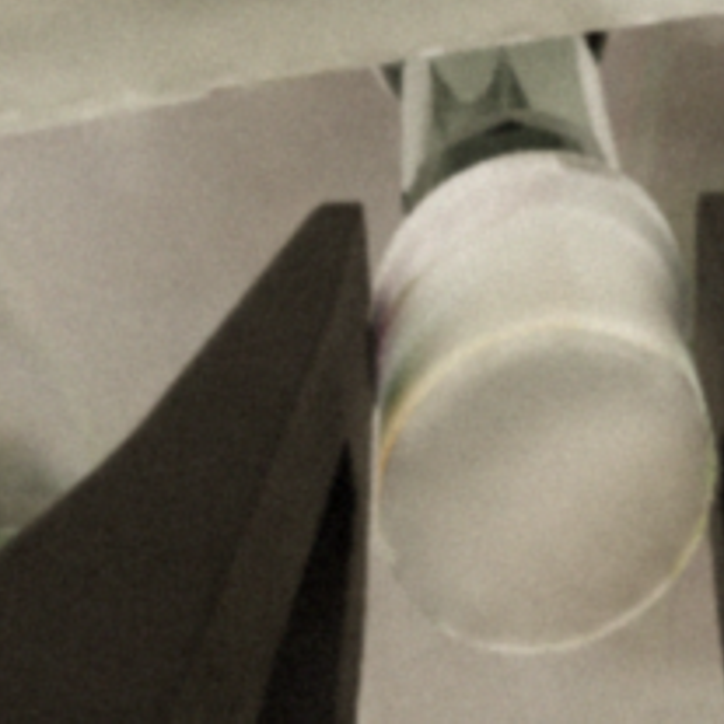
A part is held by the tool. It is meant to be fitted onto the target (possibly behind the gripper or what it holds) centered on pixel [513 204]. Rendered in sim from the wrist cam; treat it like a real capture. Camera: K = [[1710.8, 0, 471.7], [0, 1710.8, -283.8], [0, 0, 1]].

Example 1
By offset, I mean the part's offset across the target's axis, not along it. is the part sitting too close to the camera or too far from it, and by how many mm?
too close to the camera, 2.0 mm
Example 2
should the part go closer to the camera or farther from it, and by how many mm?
farther from the camera, 2.0 mm
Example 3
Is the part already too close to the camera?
Yes
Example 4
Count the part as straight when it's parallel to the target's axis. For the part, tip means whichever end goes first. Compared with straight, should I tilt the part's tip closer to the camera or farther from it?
Closer to the camera.
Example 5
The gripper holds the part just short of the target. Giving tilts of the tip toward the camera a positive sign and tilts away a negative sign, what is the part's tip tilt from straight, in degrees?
-15°
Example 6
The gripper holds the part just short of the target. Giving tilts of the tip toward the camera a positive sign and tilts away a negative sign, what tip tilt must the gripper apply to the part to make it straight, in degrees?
+15°
